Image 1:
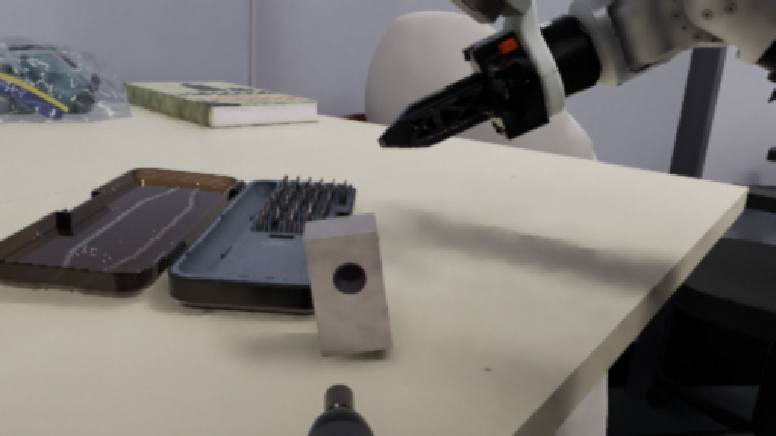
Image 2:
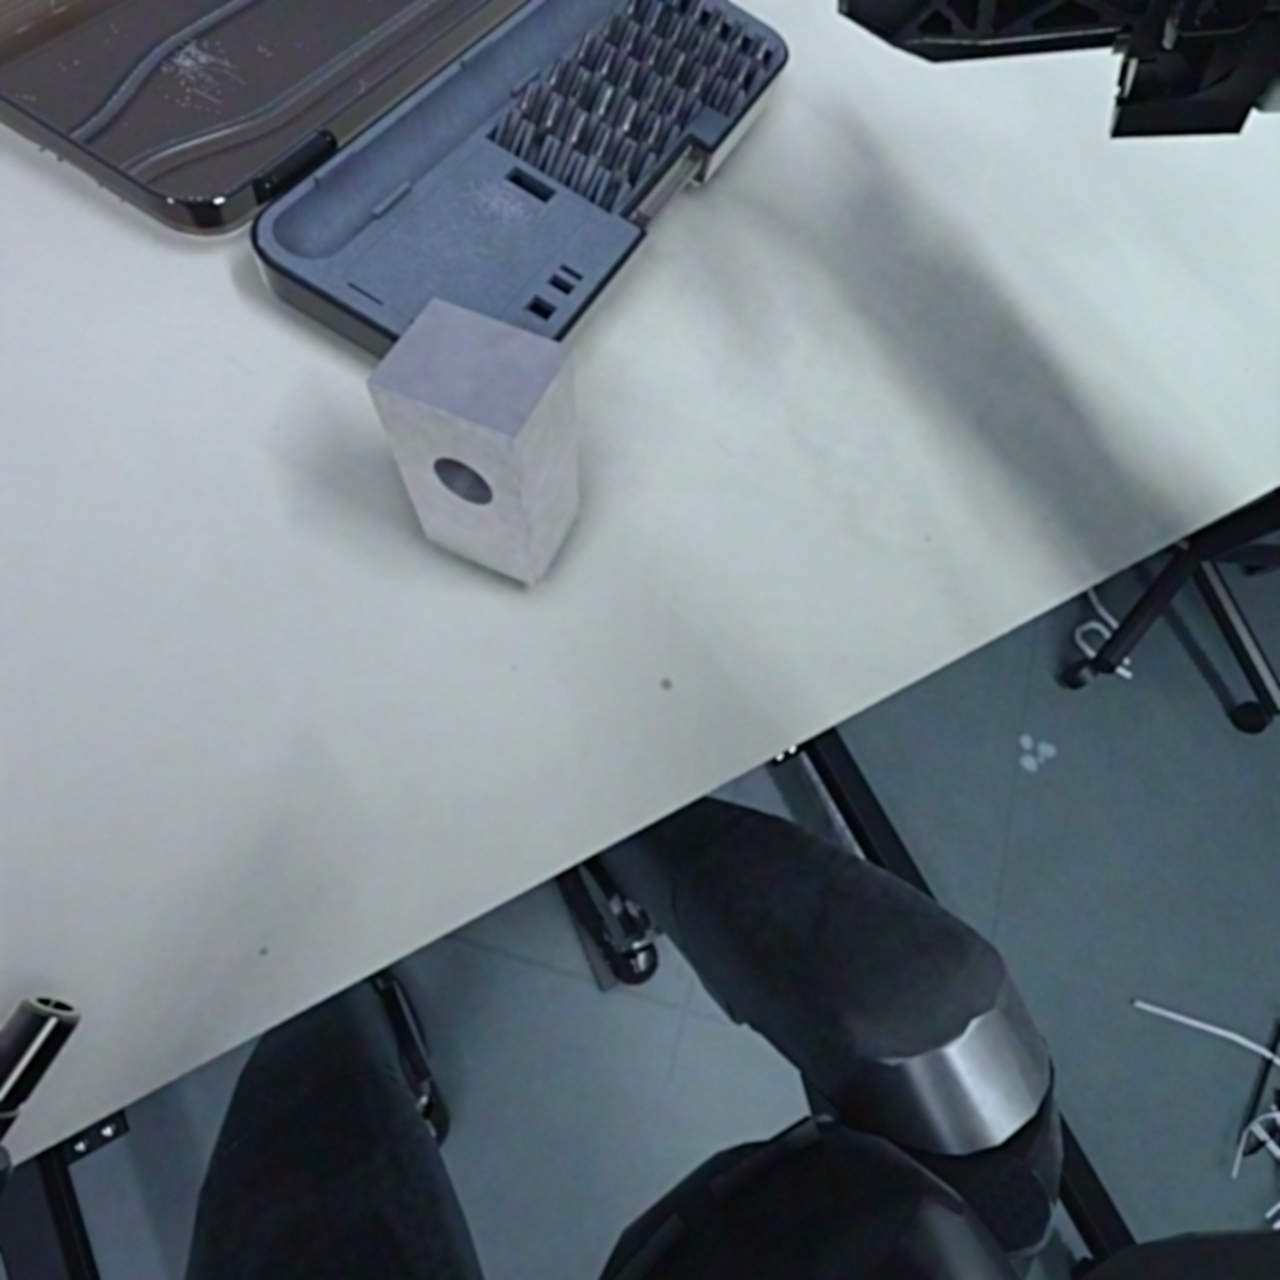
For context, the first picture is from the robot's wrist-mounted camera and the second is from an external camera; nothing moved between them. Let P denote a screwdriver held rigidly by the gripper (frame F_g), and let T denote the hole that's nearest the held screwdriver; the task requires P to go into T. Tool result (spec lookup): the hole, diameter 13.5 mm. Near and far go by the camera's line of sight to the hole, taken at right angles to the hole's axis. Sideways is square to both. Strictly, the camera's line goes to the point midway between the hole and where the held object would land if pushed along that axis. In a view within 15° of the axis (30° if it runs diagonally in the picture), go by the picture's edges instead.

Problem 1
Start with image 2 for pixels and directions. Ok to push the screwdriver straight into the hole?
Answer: Not yet. Tilt the screwdriver's rear end 2.3° further from the camera, pivoting on its leading end. Shift the screwdriver 0.0063 m to the right and 0.0064 m further from the camera. Then guide it straight in.
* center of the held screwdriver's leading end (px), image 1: (339, 396)
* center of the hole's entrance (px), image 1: (349, 278)
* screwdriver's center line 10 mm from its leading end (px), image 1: (339, 417)
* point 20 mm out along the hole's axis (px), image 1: (350, 298)
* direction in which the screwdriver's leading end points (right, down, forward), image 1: [-0.08, -0.25, 0.97]
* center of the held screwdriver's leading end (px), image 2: (55, 1004)
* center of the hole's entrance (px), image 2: (463, 482)
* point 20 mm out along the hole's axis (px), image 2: (412, 558)
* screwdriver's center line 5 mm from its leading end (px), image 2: (26, 1046)
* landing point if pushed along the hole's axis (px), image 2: (444, 449)
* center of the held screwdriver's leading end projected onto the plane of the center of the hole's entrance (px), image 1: (341, 259)
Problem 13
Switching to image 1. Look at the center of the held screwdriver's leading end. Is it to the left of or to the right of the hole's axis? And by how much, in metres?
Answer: left, 0.0035 m
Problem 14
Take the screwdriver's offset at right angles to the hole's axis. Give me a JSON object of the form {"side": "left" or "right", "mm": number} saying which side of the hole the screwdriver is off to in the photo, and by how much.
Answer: {"side": "left", "mm": 3.5}
